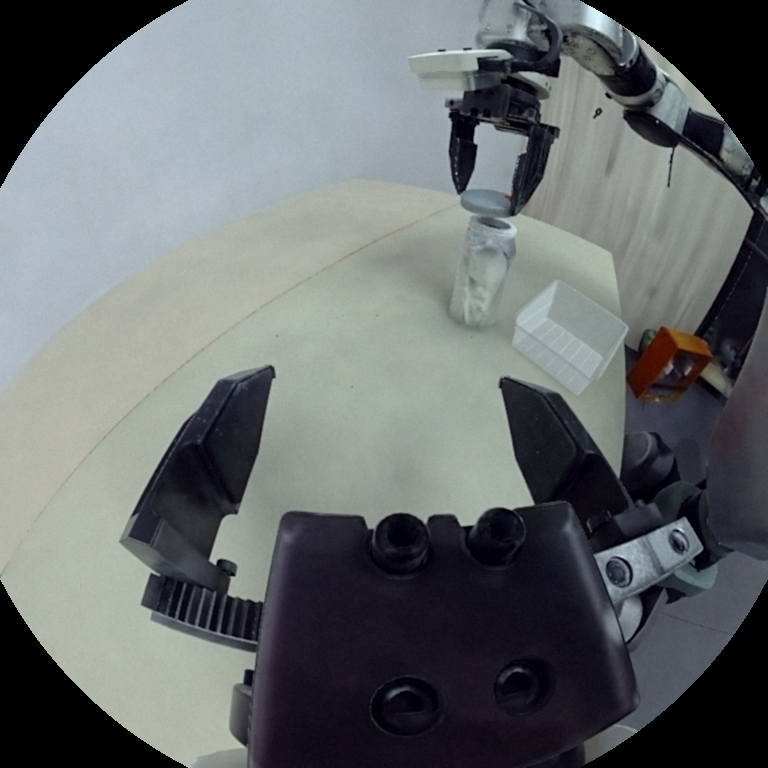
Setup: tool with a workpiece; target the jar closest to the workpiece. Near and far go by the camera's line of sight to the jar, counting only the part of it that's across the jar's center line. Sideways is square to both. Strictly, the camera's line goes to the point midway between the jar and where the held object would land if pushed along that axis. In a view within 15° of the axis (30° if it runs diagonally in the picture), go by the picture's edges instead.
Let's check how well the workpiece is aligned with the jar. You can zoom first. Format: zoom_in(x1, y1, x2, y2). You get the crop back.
zoom_in(420, 140, 550, 270)
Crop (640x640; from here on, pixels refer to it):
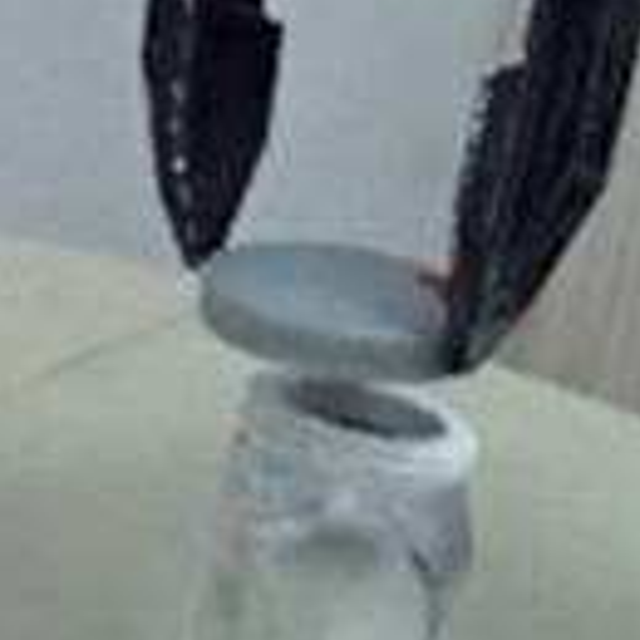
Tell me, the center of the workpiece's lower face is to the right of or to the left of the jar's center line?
left
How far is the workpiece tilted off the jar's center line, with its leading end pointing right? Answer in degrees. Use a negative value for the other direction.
4.3
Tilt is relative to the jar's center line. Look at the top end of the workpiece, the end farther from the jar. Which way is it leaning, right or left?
Left
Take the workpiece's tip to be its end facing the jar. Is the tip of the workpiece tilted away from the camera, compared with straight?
Yes
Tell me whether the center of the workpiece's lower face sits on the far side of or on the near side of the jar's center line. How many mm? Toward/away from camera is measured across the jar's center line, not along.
Can't tell exactly from this view: somewhere between 15.0 mm to the near side and 0.0 mm. I'd look again from closer, or from another side.
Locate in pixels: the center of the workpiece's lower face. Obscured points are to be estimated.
(341, 328)
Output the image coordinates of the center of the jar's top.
(361, 405)
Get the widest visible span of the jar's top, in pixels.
238
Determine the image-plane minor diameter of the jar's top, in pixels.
60
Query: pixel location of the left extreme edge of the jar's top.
(245, 377)
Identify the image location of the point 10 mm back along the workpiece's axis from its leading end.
(346, 277)
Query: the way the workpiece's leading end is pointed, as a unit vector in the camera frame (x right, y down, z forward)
[0.10, 0.57, 0.82]
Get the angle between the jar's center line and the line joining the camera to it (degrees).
74.4
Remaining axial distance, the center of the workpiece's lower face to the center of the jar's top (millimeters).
16.2 mm
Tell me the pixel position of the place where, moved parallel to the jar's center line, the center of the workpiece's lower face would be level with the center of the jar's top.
(326, 410)
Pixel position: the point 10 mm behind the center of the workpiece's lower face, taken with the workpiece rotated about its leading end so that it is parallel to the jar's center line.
(351, 276)
